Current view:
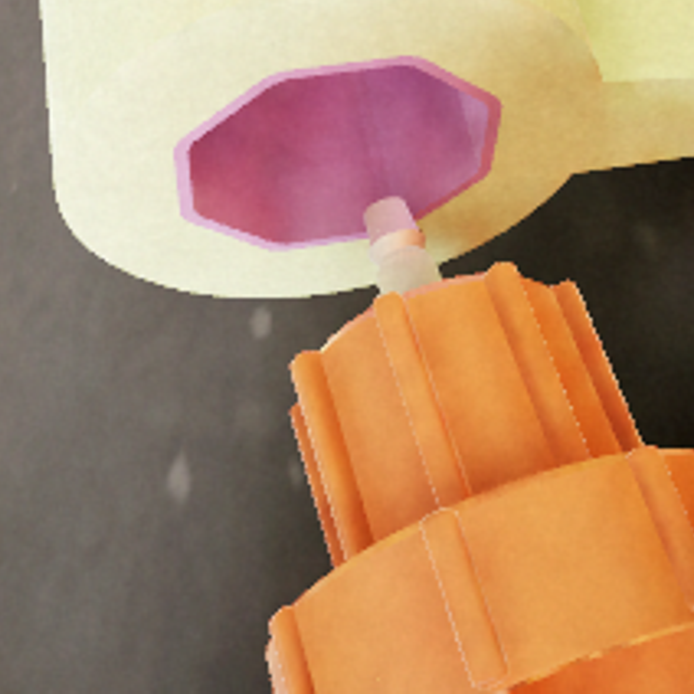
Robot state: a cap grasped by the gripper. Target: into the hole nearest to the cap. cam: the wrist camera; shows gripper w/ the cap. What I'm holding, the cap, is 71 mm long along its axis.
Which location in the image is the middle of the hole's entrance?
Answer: (340, 160)

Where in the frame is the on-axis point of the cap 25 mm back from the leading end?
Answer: (439, 368)

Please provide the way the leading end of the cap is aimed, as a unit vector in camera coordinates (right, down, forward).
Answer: [-0.34, -0.77, 0.54]

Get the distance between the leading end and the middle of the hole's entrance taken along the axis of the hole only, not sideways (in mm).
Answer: 4.8

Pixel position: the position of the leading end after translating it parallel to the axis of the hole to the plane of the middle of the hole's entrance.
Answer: (378, 181)

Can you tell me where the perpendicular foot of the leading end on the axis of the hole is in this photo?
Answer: (346, 189)

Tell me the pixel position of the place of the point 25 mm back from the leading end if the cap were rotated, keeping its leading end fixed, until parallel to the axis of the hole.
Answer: (420, 371)

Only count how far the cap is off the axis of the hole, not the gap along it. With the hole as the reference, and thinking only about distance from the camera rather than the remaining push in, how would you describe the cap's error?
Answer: Further from the camera than the target

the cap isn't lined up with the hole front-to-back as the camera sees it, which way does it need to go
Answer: forward, toward the camera

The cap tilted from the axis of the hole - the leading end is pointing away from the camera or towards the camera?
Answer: Towards

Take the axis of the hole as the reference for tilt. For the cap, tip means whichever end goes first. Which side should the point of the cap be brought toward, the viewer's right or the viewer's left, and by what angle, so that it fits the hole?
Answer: The viewer's right, 6°

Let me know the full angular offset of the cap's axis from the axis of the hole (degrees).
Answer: 6

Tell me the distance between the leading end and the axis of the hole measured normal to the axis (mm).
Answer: 8.6
